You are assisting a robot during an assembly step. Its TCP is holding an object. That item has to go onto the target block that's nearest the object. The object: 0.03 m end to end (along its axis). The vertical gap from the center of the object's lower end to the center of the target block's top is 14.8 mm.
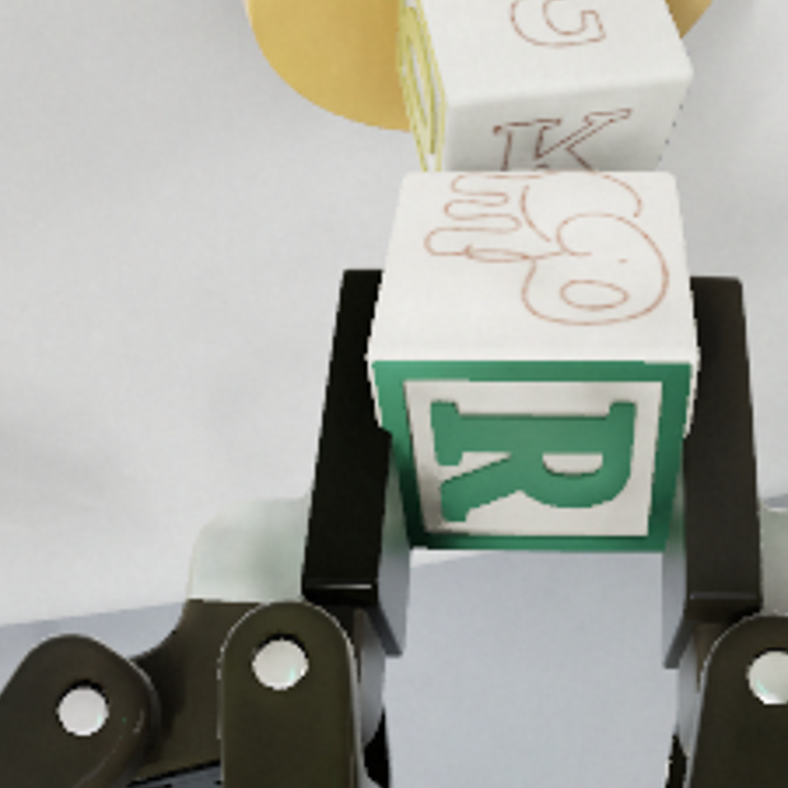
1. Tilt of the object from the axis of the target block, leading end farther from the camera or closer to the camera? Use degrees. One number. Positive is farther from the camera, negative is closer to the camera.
27
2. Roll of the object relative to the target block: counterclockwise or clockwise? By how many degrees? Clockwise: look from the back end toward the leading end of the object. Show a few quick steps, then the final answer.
Across its leading end, its midline runs from [415, 271] to [667, 272]
Matched to the target block, that would run from [414, 261] to [666, 282]
So it's rolled about 6° counterclockwise
So: counterclockwise, 6 deg
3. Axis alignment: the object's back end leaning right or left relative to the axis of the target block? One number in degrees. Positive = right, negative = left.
-10
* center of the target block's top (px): [558, 159]
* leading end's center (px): [541, 271]
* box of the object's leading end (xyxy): [402, 166, 675, 363]
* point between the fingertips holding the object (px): [541, 320]
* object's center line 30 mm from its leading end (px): [534, 464]
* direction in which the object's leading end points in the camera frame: [0.07, -0.69, 0.72]
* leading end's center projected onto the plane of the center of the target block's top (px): [512, 169]
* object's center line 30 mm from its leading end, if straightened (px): [605, 511]
